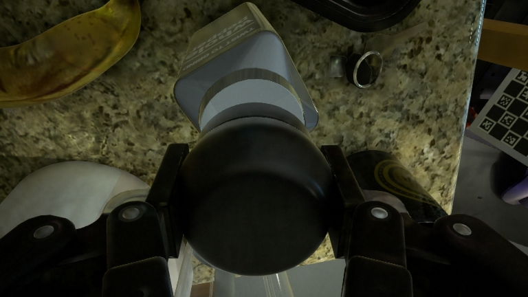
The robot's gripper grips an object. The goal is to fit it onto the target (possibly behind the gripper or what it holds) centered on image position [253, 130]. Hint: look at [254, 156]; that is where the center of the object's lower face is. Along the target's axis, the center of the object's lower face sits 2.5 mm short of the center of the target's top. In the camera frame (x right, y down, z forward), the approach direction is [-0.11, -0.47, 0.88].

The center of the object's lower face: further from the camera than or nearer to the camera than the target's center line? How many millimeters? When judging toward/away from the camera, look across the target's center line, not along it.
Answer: Further, 10 mm
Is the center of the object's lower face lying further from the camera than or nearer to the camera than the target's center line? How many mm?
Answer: Further, 10 mm
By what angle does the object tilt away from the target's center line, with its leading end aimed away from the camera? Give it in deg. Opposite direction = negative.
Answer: 0
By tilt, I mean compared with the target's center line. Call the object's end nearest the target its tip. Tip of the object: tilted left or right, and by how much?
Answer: Right by 4°
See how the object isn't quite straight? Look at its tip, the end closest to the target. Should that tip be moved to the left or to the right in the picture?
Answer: Left
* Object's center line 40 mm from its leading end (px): [256, 223]
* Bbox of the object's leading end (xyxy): [195, 101, 313, 203]
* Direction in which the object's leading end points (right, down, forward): [-0.04, -0.48, 0.88]
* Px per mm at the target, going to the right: 2.5
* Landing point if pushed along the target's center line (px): [254, 153]
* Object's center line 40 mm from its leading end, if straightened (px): [266, 221]
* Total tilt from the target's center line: 4°
